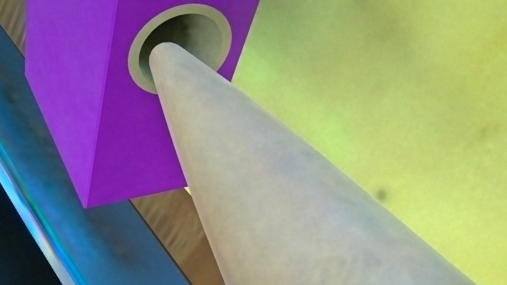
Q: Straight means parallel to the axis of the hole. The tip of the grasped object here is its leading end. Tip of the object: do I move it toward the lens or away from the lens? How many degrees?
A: Away from the lens, 7°
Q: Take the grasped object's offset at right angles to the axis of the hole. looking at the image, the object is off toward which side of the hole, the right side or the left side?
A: the left side
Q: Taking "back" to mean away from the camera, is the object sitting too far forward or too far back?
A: too far forward
